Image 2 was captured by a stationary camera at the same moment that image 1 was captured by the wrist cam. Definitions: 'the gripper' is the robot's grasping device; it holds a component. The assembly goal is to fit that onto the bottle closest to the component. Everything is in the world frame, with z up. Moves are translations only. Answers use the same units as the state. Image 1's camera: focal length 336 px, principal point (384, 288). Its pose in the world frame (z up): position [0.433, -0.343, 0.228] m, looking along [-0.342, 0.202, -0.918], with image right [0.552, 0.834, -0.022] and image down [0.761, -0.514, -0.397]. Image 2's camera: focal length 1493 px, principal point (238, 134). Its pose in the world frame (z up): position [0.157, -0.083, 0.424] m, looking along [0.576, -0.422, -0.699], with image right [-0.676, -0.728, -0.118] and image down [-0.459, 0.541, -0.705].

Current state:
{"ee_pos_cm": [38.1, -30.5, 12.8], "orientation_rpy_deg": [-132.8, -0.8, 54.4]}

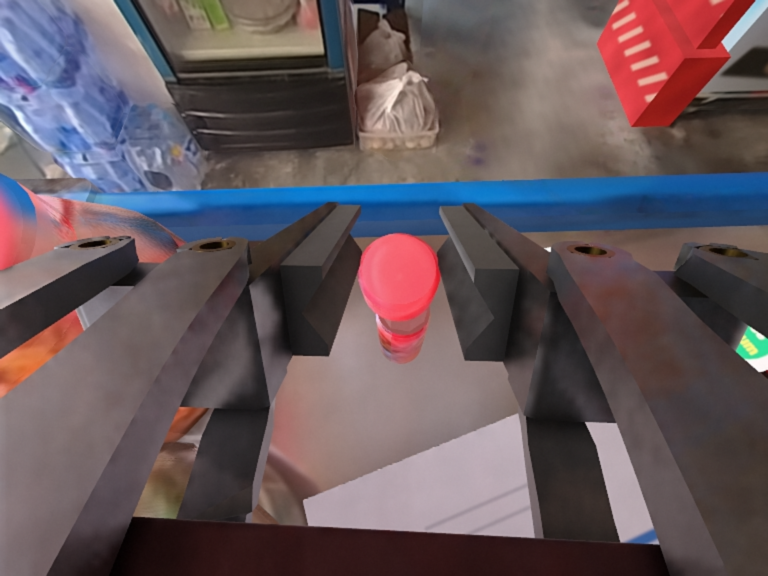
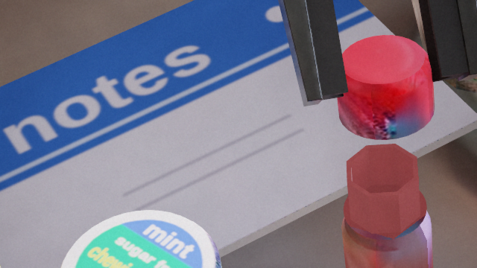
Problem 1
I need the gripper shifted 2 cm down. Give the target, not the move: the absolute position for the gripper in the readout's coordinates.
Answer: [38.1, -30.5, 10.8]

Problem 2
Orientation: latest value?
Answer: [-132.8, -0.8, 54.4]
